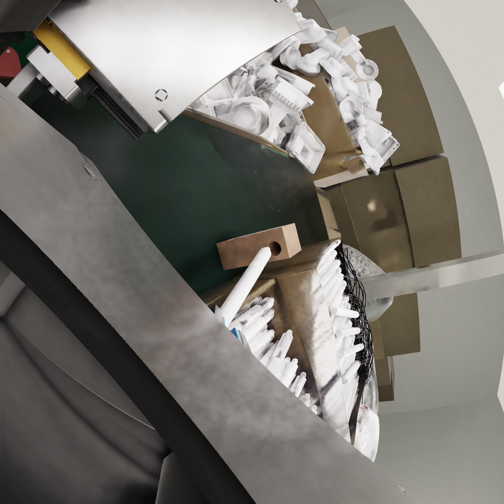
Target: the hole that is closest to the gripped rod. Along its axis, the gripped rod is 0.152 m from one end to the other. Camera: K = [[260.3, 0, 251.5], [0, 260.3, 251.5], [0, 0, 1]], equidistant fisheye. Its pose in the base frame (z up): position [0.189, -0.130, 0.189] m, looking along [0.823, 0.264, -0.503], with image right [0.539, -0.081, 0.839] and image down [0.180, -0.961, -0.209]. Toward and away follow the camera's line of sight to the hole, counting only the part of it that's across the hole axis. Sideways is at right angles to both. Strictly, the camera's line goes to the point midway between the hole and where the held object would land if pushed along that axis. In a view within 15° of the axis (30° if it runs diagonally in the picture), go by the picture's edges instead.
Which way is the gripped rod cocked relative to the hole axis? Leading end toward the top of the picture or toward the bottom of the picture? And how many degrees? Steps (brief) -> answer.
Leading end at (267, 249)
50 mm back along its center line: (250, 275)
If it were straight, that would be at (241, 261)
The difference has a component of 16.4 px toward the bottom of the picture
At about 1.26 px/mm, that's 16.4 / 1.26 = 13.0 mm
Its rear end leans asin(13.0 / 50) = 15° that way, so its leading end points toward the top of the picture
Final answer: 15 degrees up
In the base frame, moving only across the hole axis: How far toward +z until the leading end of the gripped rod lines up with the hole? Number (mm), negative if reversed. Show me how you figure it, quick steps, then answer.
Move toward the bottom of the picture ≈ 2.3 mm, along [0.38, -0.90, 0.20]
Move away from the viewer ≈ 5.4 mm, along [0.08, -0.18, -0.98]
z: 2.3 × 0.2 + 5.4 × -0.98 = -4.8 mm
Final answer: -4.8
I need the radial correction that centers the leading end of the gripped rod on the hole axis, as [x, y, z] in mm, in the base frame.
[1.3, -3.1, -4.8]
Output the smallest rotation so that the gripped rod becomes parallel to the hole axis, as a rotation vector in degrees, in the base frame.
[2, -4, -15]
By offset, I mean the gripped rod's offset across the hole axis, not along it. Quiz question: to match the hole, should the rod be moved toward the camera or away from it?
Away from it
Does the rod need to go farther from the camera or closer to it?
Farther from the camera, by 5.4 mm.
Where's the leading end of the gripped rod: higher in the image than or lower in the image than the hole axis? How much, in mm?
2.3 mm higher
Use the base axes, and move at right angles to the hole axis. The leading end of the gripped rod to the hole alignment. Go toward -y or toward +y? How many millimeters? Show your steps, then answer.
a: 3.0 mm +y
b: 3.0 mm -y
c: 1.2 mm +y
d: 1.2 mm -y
Move toward the bottom of the picture ≈ 2.3 mm, along [0.38, -0.90, 0.20]
Move away from the viewer ≈ 5.4 mm, along [0.08, -0.18, -0.98]
y: 2.3 × -0.9 + 5.4 × -0.18 = -3.0 mm
Final answer: b
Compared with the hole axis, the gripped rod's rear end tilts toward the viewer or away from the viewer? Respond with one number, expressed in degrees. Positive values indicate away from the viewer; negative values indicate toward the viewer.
-1
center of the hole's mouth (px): (274, 248)
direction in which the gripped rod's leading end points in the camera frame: [0.32, -0.43, 0.85]
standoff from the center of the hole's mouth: 24.4 mm
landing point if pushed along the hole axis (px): (277, 244)
